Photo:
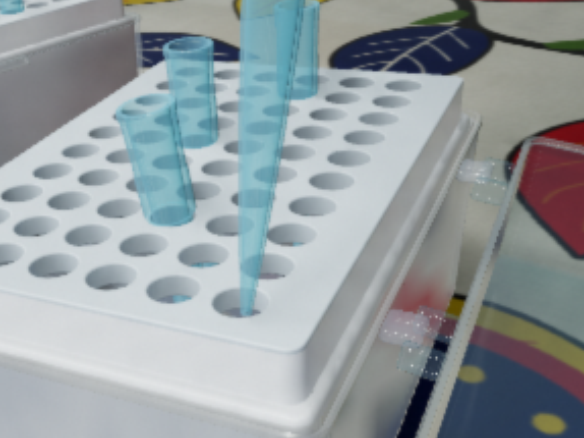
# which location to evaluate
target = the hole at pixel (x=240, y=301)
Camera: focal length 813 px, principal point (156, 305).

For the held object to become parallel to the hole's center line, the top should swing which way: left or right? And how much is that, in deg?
left, 5.8°
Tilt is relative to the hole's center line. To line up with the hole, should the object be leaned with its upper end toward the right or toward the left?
Its upper end should be leaned toward the left.
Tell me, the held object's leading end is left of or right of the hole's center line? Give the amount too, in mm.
right, 0.7 mm
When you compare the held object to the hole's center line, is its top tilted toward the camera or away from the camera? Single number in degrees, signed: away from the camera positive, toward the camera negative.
-0.9
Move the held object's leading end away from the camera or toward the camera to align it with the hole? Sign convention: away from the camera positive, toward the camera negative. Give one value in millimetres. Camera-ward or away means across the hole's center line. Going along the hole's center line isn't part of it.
5.4
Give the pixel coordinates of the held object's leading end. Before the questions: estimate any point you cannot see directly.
(246, 312)
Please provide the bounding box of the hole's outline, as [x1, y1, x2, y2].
[212, 286, 268, 316]
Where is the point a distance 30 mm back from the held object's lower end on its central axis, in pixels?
(264, 95)
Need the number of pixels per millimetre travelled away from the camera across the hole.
3.9
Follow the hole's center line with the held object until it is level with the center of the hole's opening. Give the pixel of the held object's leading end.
(246, 322)
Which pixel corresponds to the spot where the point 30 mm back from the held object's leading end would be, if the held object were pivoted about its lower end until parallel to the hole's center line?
(237, 94)
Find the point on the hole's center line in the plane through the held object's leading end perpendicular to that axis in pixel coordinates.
(240, 291)
